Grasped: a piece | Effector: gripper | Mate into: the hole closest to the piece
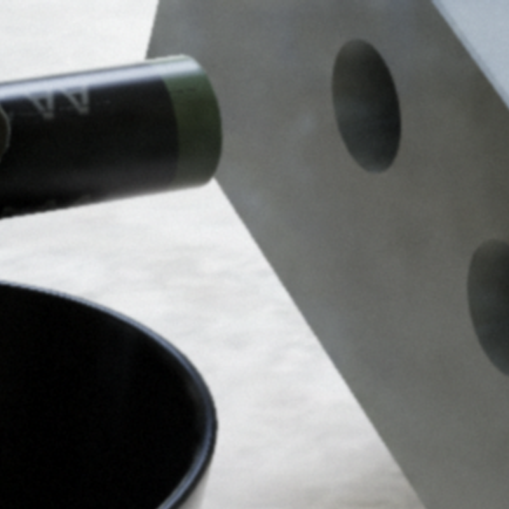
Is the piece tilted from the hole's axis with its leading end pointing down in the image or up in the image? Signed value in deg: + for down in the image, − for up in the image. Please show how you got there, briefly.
Leading end at (204, 119)
20 mm back along its center line: (32, 145)
If it were straight, that would be at (34, 152)
The difference has a component of 7.7 px up in the image
At about 9.67 px/mm, that's 7.7 / 9.67 = 0.8 mm
Its back end leans asin(0.8 / 20) = 2° that way, so its leading end points down in the image
Answer: 2

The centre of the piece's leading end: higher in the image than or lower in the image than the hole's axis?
higher

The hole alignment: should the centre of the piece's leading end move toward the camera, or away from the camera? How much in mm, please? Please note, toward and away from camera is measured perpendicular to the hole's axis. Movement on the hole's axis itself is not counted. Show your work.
Leading end at (204, 119), hole at (365, 106)
Gap along the axis ≈ 24.8 mm
Pushed straight in, it lands at (403, 80)
Its miss has a component of 41.8 px toward the camera
Scale that way ≈ 4.35 px/mm
Offset = 41.8 / 4.35 = 9.6 mm
Answer: away, 9.6 mm
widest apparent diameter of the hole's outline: 137 px
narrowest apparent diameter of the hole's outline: 65 px
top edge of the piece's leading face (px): (193, 54)
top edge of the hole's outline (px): (352, 38)
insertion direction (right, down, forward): [0.87, -0.21, 0.45]
